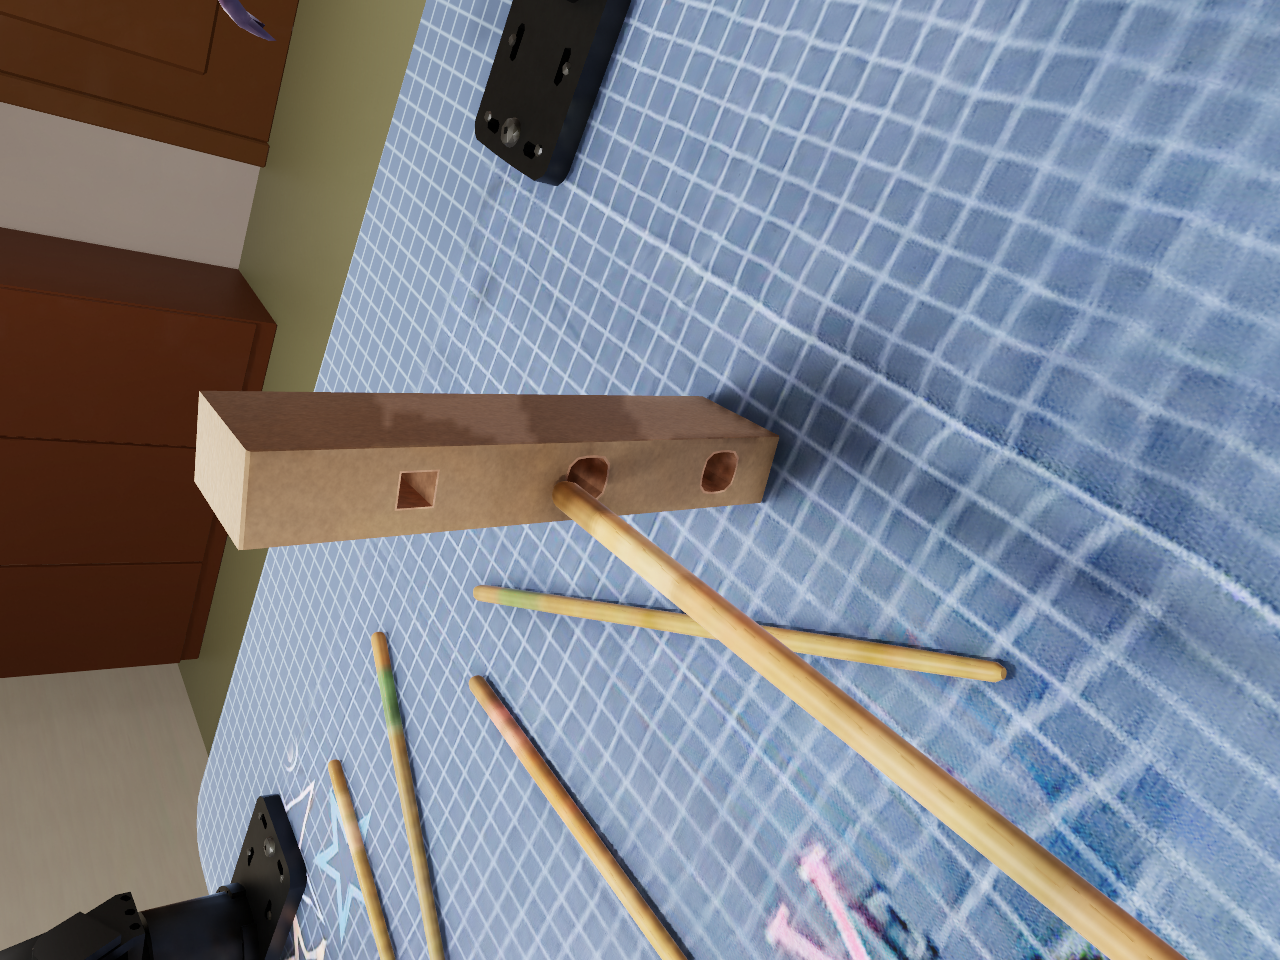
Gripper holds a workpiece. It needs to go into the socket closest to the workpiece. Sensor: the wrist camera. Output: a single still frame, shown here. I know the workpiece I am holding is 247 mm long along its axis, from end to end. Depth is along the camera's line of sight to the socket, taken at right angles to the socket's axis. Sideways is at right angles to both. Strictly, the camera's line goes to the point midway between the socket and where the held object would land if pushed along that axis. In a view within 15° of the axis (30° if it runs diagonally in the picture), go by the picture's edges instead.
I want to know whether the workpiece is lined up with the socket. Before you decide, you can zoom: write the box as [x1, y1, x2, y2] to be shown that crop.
[470, 400, 630, 560]
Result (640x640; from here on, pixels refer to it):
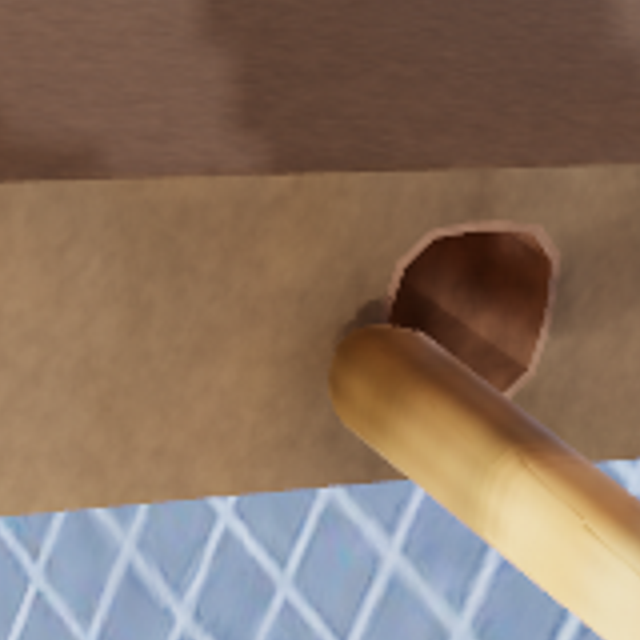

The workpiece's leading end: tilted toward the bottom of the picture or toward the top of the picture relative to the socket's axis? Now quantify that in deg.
Up, 1°

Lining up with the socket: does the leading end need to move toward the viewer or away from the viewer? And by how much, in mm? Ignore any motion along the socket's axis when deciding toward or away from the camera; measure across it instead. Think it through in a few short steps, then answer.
Leading end at (361,360), socket at (467,319)
Gap along the axis ≈ 1.0 mm
Pushed straight in, it lands at (352,354)
Its miss has a component of 71.5 px toward the viewer
Scale that way ≈ 11.35 px/mm
Offset = 71.5 / 11.35 = 6.3 mm
Answer: Away, 6.3 mm
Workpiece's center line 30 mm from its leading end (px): (619,567)
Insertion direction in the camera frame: [-0.59, -0.39, 0.71]
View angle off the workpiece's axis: 41°
